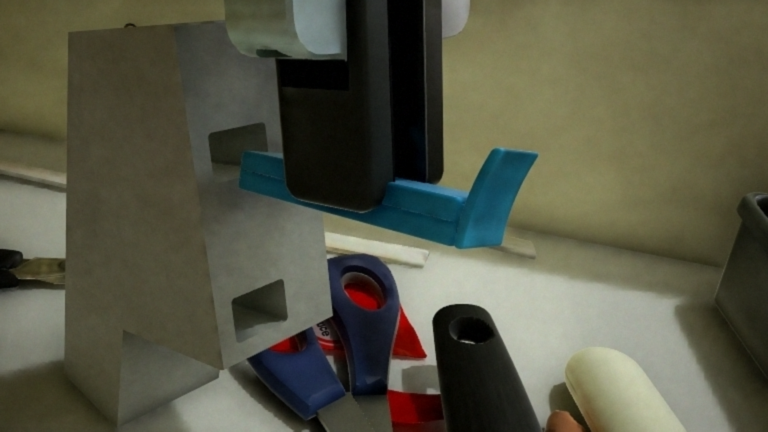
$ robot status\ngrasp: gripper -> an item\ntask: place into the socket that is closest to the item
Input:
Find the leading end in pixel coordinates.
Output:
x=262, y=170
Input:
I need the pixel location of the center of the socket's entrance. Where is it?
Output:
x=240, y=152
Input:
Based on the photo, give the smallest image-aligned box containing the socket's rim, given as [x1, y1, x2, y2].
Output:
[207, 121, 270, 184]
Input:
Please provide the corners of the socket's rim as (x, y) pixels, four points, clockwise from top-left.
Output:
x=207, y=133, x=264, y=121, x=270, y=169, x=214, y=184
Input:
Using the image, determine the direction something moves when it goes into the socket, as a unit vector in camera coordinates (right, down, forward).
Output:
[-0.76, -0.12, 0.64]
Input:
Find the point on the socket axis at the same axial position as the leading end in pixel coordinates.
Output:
x=259, y=154
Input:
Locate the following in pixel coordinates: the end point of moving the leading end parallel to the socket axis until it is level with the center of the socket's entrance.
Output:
x=243, y=168
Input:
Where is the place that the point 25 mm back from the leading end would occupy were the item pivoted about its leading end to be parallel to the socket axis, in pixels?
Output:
x=347, y=181
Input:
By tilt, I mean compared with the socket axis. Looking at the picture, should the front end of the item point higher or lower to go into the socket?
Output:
lower
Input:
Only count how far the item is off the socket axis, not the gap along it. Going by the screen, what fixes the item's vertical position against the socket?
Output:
Bring it higher
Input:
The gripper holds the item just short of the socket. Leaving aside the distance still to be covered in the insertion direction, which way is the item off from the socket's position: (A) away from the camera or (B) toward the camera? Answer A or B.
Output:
A
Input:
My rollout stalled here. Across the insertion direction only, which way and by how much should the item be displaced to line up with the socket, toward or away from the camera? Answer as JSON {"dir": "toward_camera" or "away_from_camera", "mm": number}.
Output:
{"dir": "toward_camera", "mm": 1.4}
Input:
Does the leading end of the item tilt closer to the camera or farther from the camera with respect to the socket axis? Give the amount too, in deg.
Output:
1° closer
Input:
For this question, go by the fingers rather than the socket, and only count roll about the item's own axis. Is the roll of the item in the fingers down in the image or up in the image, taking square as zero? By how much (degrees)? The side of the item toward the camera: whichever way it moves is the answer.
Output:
14° up
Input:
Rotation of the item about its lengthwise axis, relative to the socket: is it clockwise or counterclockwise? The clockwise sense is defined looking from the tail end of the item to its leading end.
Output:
Clockwise
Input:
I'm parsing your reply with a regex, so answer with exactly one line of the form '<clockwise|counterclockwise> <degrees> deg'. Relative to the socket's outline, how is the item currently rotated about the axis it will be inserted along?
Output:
clockwise 14 deg
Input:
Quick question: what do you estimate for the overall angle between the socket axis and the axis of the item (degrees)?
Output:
4
